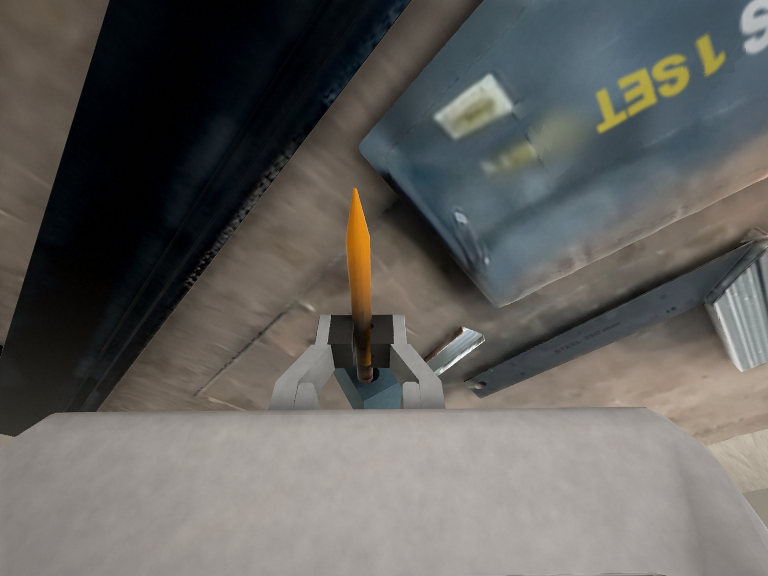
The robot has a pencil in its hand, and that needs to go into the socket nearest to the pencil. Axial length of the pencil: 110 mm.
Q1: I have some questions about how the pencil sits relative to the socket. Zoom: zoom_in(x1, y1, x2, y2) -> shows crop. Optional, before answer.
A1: zoom_in(340, 320, 440, 420)
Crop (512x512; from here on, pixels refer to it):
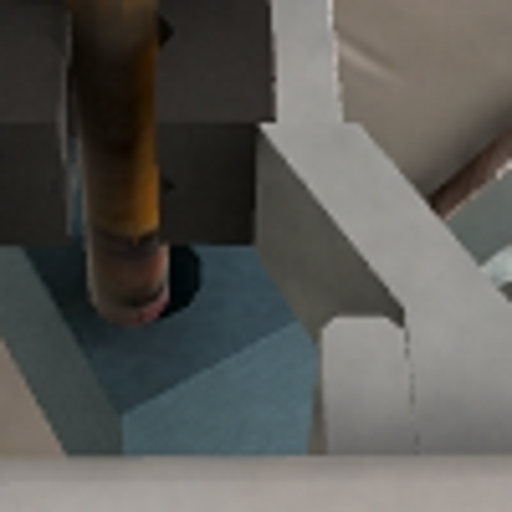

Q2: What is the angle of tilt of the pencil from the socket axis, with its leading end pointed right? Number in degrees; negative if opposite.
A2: -0.2

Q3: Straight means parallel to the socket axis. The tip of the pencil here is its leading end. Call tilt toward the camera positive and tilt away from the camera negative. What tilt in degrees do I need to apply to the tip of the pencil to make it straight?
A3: +3.5°

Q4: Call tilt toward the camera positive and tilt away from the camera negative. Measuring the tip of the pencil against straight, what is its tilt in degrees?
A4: -3.5°

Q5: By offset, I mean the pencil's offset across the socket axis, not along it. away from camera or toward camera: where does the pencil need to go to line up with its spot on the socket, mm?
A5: away from camera, 3 mm
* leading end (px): (130, 299)
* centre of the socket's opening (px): (150, 274)
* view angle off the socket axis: 33.7°
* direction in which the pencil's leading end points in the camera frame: [-0.01, 0.71, 0.70]

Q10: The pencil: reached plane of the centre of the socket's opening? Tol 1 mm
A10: yes
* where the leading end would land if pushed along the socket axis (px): (130, 302)
